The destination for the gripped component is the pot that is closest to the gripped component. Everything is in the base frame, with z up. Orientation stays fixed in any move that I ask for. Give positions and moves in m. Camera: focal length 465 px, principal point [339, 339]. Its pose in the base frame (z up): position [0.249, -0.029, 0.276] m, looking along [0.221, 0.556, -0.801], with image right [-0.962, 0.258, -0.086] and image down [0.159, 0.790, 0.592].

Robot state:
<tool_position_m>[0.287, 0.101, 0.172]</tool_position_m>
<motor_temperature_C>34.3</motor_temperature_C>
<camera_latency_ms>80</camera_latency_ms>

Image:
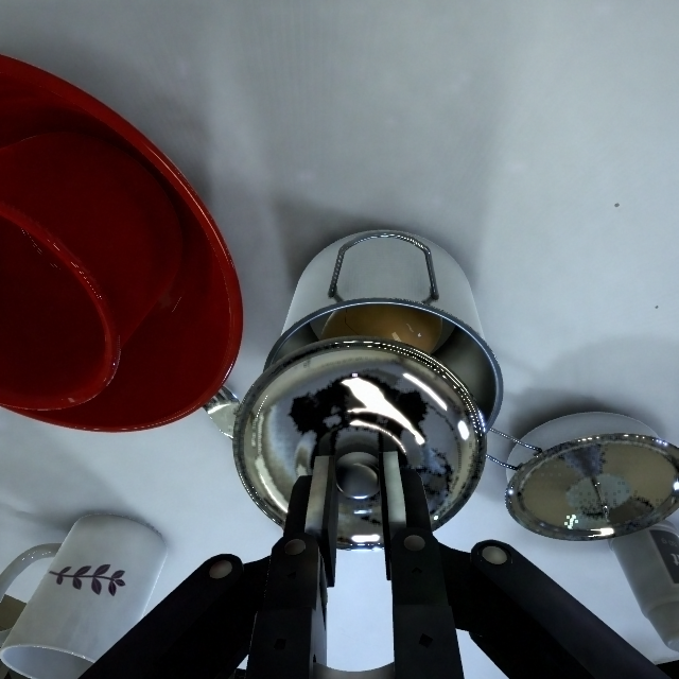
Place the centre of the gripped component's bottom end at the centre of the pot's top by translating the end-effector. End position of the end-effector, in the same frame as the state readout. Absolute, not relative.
[0.278, 0.095, 0.151]
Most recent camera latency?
80 ms
